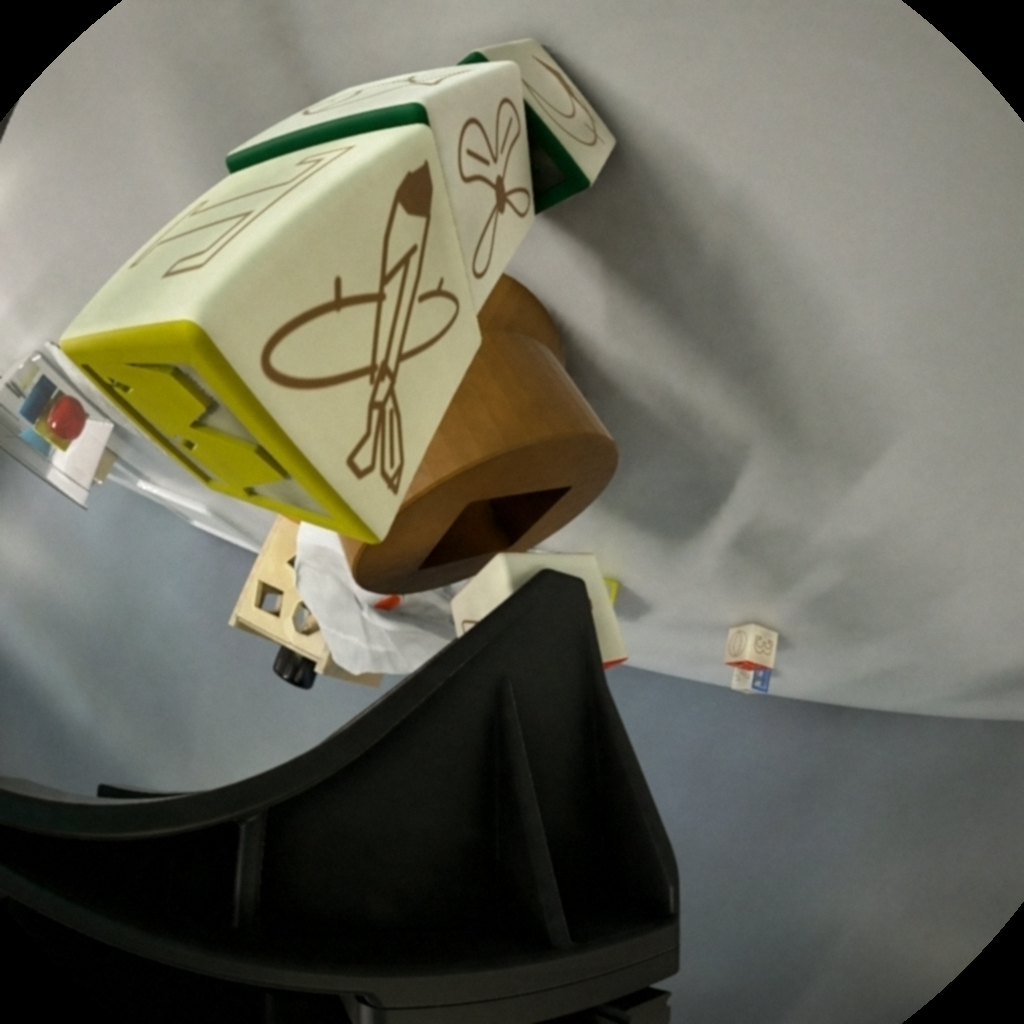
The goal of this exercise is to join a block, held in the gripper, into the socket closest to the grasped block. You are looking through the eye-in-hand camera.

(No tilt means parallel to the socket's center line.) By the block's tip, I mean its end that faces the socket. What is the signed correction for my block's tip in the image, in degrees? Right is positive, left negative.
-11°

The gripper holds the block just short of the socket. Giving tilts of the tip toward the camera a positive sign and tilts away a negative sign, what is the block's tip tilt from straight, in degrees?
-9°

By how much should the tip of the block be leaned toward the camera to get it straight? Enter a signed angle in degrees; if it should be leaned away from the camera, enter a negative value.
9°

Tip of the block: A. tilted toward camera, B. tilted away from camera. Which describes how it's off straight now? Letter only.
B
